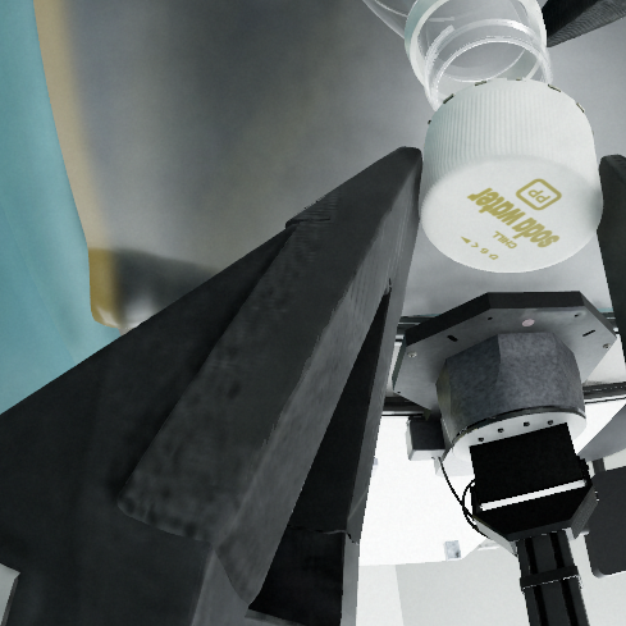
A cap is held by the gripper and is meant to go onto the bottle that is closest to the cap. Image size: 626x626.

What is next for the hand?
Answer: Swing the cap's back end 11 degrees right, pivoting on its leading end. Move the cap 2 mm closer to the camera. Then guide it straight on.
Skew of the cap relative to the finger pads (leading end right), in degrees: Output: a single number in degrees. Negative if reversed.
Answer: 0
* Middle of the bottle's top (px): (492, 90)
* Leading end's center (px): (509, 145)
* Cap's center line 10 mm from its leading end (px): (510, 184)
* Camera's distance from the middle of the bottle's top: 11.7 cm
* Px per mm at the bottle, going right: 5.1
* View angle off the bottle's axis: 37 degrees
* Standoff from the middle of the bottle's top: 14 mm
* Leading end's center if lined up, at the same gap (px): (507, 135)
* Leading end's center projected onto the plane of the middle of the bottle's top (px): (494, 99)
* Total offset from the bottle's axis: 2 mm
